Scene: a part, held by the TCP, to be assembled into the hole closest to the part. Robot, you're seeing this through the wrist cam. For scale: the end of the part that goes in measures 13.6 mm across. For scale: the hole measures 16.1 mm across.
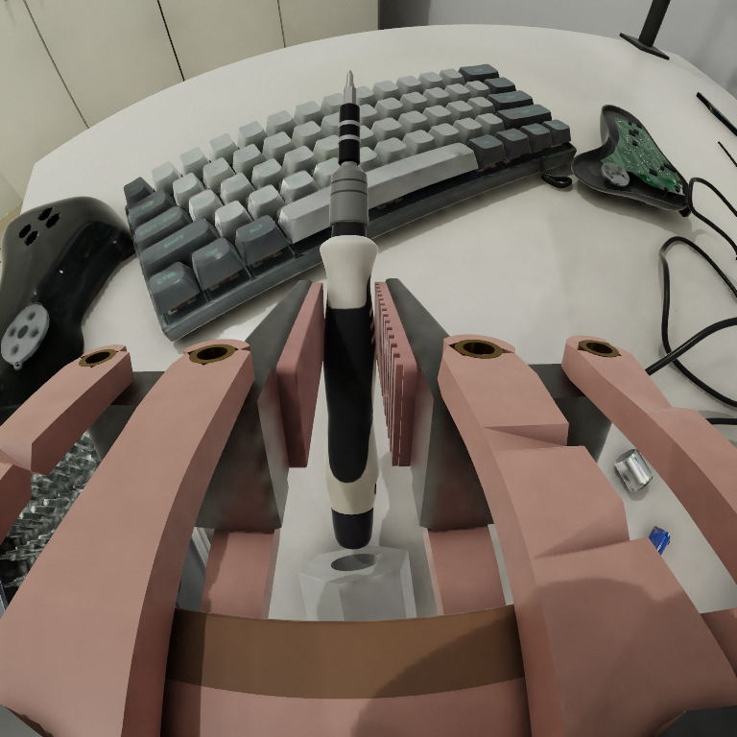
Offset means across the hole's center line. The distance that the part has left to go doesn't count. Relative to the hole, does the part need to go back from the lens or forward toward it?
Forward toward the lens, 2 mm.

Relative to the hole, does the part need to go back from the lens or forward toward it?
Forward toward the lens, 2 mm.

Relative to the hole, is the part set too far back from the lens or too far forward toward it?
Too far back from the lens, 2 mm.

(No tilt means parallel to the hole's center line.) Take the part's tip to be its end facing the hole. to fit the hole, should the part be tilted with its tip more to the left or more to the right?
right

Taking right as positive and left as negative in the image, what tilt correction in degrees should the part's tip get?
6.0°

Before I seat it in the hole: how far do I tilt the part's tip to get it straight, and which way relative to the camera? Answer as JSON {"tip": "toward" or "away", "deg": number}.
{"tip": "toward", "deg": 16.0}

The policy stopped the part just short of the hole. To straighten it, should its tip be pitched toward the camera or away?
Its tip should be pitched toward the camera.
